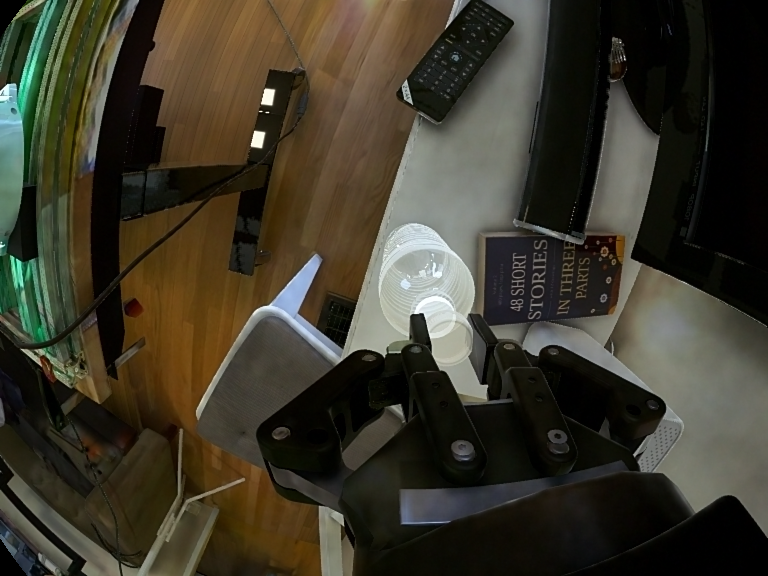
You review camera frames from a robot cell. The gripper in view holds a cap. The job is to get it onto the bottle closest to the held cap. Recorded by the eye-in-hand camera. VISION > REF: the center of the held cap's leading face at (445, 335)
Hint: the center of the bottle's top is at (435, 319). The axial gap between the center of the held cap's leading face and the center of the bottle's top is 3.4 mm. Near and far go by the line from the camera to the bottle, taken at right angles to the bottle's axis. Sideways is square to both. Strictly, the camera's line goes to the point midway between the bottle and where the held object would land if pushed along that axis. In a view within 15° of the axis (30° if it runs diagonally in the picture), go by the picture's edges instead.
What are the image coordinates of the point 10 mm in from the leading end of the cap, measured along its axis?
(448, 342)

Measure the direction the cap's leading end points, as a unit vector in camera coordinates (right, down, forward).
[0.01, -0.21, 0.98]

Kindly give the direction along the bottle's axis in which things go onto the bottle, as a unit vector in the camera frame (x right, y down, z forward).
[0.03, -0.31, 0.95]

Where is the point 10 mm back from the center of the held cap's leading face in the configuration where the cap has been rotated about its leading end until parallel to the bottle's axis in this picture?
(448, 343)

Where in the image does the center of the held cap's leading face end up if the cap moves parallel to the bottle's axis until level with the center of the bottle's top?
(444, 332)

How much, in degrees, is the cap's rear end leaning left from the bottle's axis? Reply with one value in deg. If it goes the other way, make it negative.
-3

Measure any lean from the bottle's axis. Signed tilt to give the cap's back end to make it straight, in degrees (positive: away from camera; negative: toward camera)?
+5°

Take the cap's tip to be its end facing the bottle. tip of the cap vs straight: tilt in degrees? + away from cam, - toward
+5°

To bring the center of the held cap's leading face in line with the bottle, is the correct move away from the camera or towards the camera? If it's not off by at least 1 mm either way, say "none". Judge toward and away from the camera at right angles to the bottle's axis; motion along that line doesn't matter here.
towards

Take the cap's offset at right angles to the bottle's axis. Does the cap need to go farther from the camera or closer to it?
Closer to the camera, by 8.6 mm.

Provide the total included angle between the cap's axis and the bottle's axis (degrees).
6°
